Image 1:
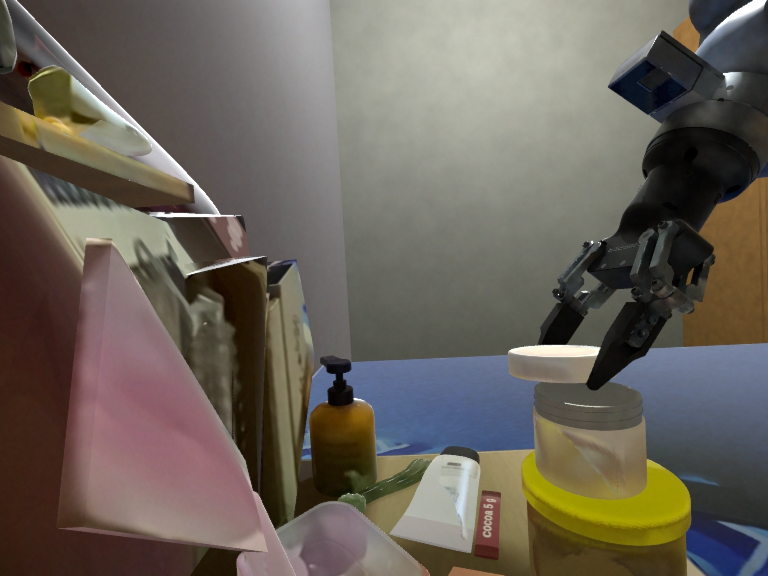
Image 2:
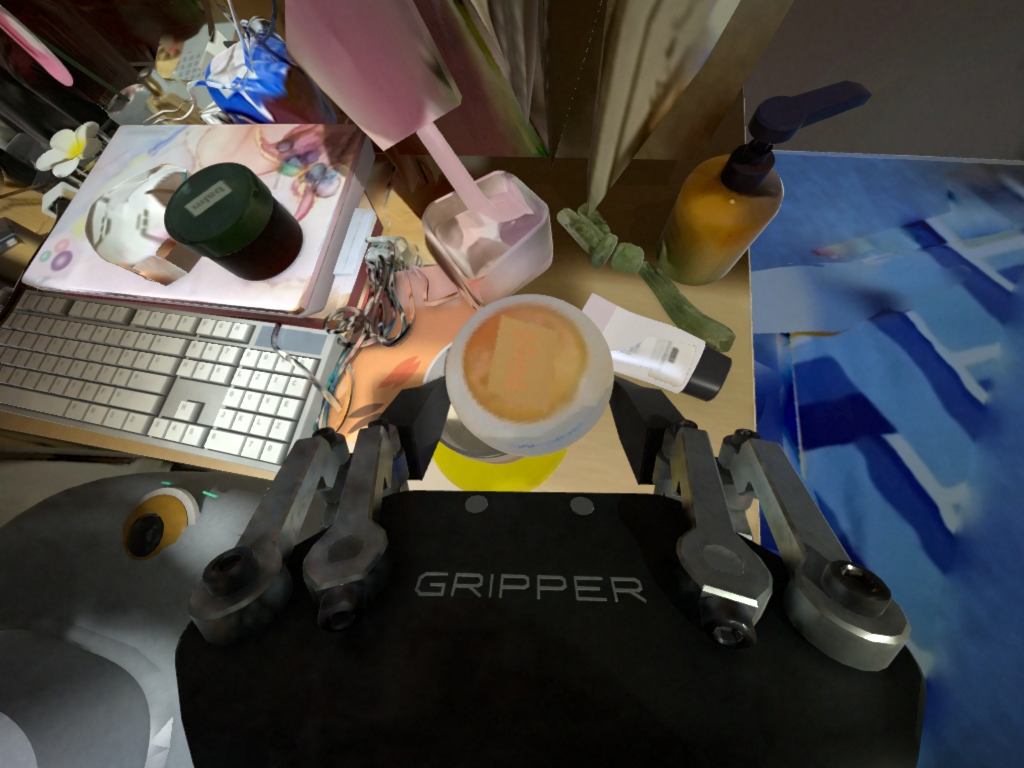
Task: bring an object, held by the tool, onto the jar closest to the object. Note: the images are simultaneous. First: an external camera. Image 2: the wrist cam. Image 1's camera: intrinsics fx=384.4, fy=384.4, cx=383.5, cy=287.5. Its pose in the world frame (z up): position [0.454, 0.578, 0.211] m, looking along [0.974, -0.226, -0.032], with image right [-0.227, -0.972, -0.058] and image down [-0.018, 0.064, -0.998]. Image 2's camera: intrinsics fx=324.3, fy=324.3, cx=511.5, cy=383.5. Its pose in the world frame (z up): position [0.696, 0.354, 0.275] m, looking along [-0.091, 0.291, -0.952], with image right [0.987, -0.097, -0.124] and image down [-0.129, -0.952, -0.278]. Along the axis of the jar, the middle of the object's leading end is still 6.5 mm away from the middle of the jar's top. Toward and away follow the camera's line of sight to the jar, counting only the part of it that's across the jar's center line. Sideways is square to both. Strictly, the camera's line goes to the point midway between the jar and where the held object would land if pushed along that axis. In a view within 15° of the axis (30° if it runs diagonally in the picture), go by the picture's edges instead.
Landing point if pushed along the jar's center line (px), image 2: [529, 382]
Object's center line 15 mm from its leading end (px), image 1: [558, 351]
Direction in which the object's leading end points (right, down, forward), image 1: [0.05, 1.00, -0.04]

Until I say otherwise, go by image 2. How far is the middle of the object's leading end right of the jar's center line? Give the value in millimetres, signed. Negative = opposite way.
21.4

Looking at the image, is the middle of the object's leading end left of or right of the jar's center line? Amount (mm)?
Right, 21.4 mm
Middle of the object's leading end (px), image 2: [528, 378]

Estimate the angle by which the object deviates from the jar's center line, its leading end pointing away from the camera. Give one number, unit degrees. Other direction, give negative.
3

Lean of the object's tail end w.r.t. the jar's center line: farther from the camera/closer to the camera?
Closer
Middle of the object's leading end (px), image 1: [560, 373]

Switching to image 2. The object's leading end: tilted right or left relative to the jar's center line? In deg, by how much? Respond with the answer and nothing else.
Left, 3°
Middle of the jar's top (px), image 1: [584, 390]
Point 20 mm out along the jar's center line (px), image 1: [583, 360]
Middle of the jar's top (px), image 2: [482, 390]
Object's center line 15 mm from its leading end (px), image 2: [528, 368]

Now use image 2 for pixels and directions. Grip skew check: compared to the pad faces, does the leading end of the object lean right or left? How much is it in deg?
0°
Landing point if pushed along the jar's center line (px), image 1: [560, 382]

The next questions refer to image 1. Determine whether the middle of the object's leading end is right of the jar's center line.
No

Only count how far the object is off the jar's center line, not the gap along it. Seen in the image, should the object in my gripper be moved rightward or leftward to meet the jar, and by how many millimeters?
Rightward, 14.7 mm
